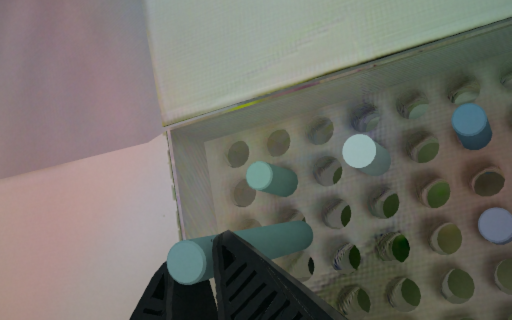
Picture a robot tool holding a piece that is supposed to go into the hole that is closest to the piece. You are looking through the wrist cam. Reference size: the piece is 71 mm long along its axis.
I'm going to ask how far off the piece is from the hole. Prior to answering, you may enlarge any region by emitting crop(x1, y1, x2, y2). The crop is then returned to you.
crop(230, 180, 340, 290)
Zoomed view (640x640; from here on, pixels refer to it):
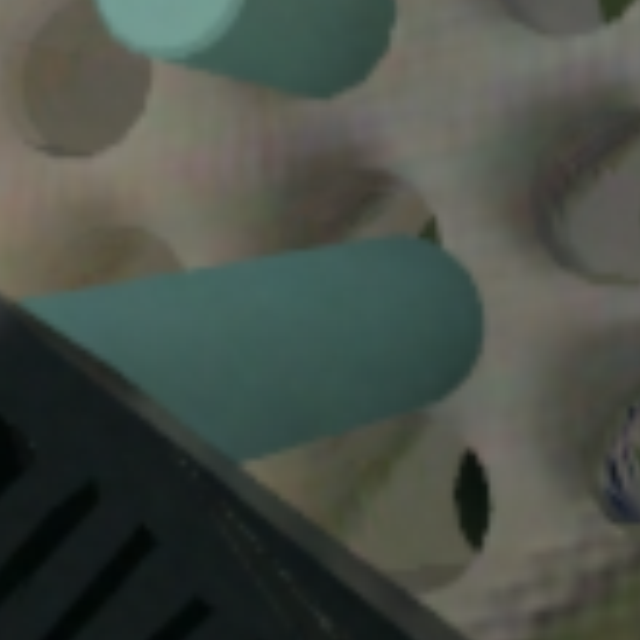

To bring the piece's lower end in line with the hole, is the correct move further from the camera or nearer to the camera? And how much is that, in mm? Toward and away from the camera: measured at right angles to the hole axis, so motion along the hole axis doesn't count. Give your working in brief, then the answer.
Leading end at (400, 322), hole at (358, 254)
Gap along the axis ≈ 0.7 mm
Pushed straight in, it lands at (405, 322)
Its miss has a component of 52.5 px nearer to the camera
Scale that way ≈ 18.99 px/mm
Offset = 52.5 / 18.99 = 2.8 mm
=> 2.8 mm further

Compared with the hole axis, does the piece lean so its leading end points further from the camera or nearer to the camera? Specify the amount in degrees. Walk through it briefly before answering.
If it were straight, the piece would be seen about 20° from end-on
It's seen about 17° from end-on
Its back end leans 20 - 17 = 3° nearer to the camera, so its leading end points further from the camera
=> 3° further

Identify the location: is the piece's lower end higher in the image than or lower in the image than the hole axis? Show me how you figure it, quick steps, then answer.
Leading end at (400, 322), hole at (358, 254)
Gap along the axis ≈ 0.7 mm
Pushed straight in, it lands at (405, 322)
Its miss has a component of 62.7 px toward the bottom of the picture
Scale that way ≈ 20.32 px/mm
Offset = 62.7 / 20.32 = 3.1 mm
=> lower

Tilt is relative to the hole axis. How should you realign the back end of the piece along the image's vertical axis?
Tilt it up

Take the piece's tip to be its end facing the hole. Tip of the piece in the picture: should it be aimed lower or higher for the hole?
lower

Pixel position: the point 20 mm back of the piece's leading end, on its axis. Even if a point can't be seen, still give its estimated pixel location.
(270, 353)

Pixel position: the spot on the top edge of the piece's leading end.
(406, 234)

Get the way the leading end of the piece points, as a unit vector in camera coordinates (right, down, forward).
[0.35, 0.05, 0.94]

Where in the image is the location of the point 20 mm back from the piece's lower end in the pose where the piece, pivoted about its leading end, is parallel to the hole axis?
(244, 310)
